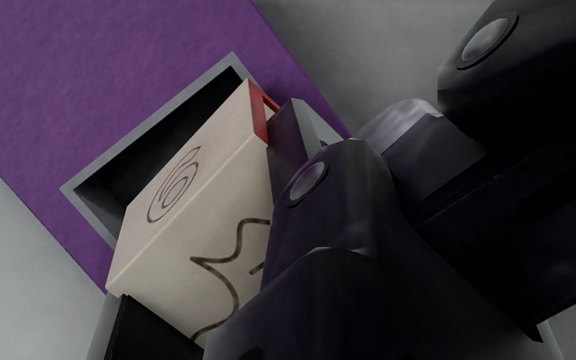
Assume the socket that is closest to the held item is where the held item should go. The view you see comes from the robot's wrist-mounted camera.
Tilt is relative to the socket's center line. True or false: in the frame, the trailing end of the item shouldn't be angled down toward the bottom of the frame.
True

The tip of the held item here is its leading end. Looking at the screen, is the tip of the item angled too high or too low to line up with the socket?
Too high

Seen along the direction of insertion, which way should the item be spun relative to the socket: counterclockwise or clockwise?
It should be spun clockwise.

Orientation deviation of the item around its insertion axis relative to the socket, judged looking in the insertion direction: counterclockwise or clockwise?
counterclockwise

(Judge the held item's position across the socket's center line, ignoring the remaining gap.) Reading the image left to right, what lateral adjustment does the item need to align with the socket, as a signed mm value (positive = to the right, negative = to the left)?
-6.6 mm

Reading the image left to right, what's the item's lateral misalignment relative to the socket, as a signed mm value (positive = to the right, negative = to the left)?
+6.6 mm

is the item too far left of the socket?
no

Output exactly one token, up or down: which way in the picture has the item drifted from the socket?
up
